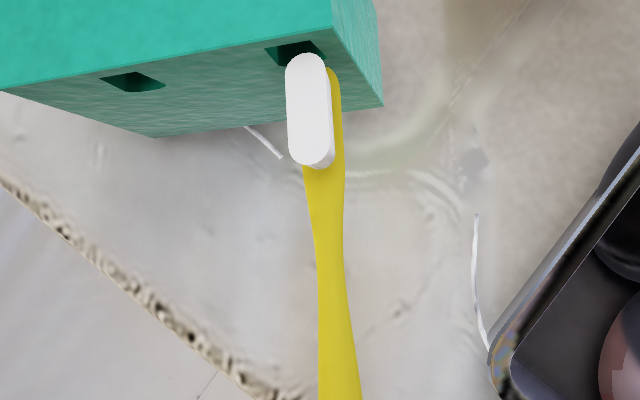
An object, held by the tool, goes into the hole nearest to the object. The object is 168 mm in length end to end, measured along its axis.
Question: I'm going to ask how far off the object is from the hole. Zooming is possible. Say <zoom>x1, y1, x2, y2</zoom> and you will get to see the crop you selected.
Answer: <zoom>160, 20, 380, 240</zoom>
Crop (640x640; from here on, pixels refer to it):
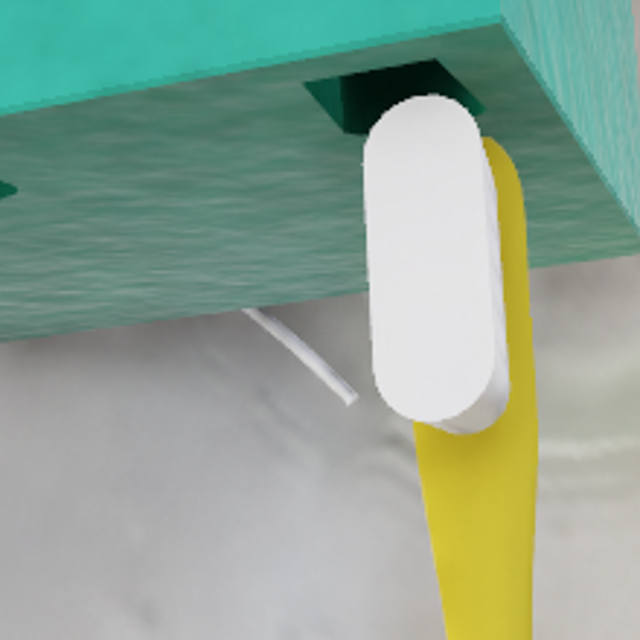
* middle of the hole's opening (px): (396, 101)
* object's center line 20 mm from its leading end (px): (453, 329)
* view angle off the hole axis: 69°
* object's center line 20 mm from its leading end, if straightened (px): (455, 336)
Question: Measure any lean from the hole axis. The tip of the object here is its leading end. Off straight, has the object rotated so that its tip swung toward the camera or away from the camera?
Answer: Away from the camera
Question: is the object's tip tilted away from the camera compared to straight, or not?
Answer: yes
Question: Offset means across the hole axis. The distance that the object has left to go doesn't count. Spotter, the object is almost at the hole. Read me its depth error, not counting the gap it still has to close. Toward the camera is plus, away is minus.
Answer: +2 mm
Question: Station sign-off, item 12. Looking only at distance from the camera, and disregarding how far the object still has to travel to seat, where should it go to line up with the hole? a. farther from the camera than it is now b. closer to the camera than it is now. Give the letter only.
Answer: a
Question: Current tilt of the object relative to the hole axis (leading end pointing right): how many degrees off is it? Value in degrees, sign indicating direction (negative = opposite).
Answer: 0
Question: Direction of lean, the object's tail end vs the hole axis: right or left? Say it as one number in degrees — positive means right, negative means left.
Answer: 0
